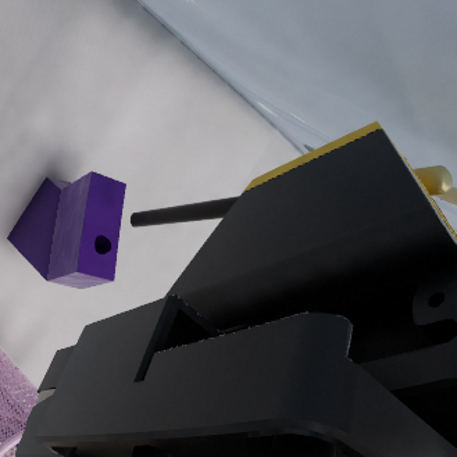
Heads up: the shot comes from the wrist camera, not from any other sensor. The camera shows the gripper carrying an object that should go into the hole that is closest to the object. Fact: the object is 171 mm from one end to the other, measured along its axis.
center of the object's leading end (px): (136, 220)
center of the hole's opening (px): (102, 244)
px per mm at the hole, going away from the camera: 1.7
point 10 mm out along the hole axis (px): (112, 241)
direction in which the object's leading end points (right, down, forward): [-0.74, 0.10, 0.67]
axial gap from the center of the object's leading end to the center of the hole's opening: 22.9 mm
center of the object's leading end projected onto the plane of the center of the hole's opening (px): (113, 229)
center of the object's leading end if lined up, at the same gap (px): (125, 236)
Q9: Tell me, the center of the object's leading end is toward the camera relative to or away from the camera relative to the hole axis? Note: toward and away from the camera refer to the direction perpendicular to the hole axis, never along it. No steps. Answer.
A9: away
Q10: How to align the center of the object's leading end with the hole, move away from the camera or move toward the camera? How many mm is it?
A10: toward, 9.6 mm
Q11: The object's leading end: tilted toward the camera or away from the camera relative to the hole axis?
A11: away
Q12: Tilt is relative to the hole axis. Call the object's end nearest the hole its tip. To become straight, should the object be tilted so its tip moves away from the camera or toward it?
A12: It should be tilted so its tip moves toward the camera.
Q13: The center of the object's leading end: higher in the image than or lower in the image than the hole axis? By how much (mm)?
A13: higher, 5.5 mm
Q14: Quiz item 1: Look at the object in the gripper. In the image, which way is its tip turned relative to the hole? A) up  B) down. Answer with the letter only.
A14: A
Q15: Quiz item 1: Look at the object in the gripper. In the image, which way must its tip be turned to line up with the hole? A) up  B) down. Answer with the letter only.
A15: B
